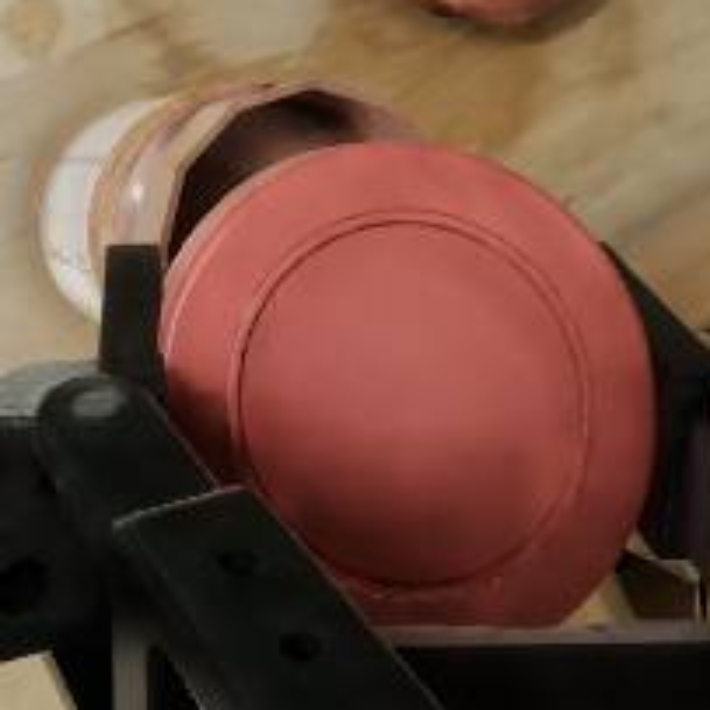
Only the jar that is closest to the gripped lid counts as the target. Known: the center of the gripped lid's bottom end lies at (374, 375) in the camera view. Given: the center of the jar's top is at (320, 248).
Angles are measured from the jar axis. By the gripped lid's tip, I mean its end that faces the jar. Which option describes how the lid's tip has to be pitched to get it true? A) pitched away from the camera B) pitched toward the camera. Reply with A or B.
B

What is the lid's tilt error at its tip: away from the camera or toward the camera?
The tip is off by 13.6° away from the camera.

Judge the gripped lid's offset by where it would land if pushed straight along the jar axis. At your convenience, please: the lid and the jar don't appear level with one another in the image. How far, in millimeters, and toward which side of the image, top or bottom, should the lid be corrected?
Toward the top, 14 mm

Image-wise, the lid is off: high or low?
Low

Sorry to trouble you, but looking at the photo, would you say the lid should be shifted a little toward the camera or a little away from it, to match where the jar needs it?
away

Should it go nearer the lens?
No
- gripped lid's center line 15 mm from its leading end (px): (401, 390)
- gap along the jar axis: 29 mm
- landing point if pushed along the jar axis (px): (289, 343)
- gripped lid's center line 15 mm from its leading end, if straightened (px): (431, 397)
